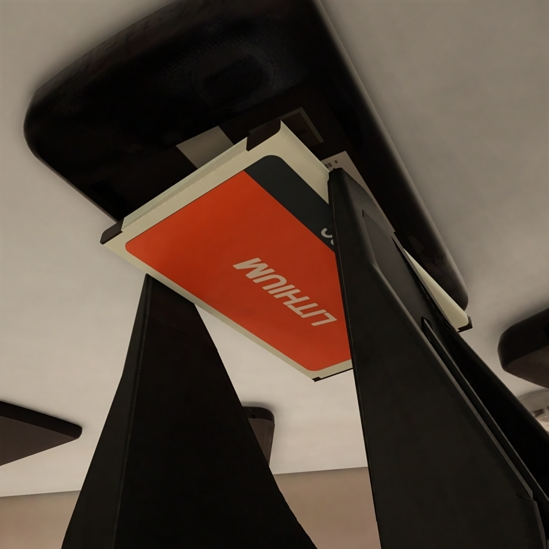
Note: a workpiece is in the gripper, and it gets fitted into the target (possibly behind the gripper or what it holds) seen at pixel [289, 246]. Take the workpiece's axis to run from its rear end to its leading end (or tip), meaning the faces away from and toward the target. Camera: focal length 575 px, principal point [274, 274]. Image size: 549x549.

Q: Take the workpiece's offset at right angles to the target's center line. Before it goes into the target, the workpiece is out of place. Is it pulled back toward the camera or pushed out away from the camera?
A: Pushed out

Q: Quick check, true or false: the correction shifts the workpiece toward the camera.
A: True

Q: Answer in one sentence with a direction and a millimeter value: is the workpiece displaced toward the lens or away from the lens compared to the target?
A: It is displaced 5 mm away from the lens.

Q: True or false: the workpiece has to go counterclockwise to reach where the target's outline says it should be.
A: False.

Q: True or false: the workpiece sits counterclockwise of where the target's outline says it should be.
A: True.

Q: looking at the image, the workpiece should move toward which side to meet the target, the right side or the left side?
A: the left side

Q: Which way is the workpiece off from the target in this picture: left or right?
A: right

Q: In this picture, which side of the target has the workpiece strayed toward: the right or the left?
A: It has strayed toward the right.

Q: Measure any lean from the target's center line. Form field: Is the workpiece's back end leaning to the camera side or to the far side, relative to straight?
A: The back end leans 4° to the camera side.

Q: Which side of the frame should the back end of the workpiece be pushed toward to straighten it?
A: Right

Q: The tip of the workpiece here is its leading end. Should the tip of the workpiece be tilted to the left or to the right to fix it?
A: The tip should be tilted to the left.

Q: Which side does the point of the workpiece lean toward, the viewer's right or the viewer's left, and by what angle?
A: The viewer's right, 3°
